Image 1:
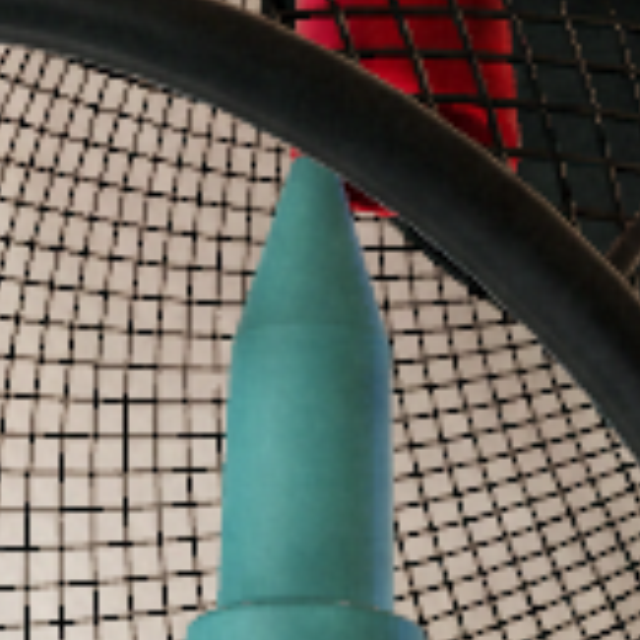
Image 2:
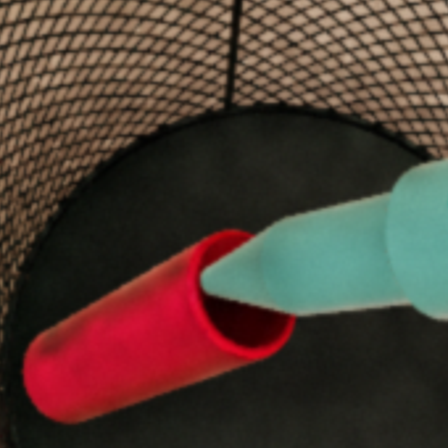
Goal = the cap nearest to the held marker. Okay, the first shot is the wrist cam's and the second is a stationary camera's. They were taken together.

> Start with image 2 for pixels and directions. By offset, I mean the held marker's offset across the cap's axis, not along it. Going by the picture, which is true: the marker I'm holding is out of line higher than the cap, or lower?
higher

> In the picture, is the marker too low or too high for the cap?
It's too high in the picture.

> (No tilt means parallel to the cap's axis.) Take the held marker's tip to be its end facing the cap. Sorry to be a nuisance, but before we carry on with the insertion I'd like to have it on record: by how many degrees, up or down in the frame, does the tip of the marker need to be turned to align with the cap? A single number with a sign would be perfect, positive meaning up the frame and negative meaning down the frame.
-10°

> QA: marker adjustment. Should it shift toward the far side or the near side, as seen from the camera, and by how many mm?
Far side, 7.4 mm

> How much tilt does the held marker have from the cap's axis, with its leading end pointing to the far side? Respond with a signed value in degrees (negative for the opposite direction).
-2

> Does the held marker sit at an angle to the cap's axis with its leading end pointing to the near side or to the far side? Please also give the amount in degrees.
near side, 2°
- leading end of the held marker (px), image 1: (314, 159)
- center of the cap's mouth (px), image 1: (405, 158)
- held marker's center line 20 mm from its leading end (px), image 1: (309, 418)
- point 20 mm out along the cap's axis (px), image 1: (409, 387)
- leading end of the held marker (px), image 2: (208, 281)
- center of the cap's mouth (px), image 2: (245, 292)
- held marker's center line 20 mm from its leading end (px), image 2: (329, 260)
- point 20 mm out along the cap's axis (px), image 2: (349, 245)
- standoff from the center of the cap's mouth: 3.5 mm
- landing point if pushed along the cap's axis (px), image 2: (191, 289)
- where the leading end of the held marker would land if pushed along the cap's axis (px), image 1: (314, 120)
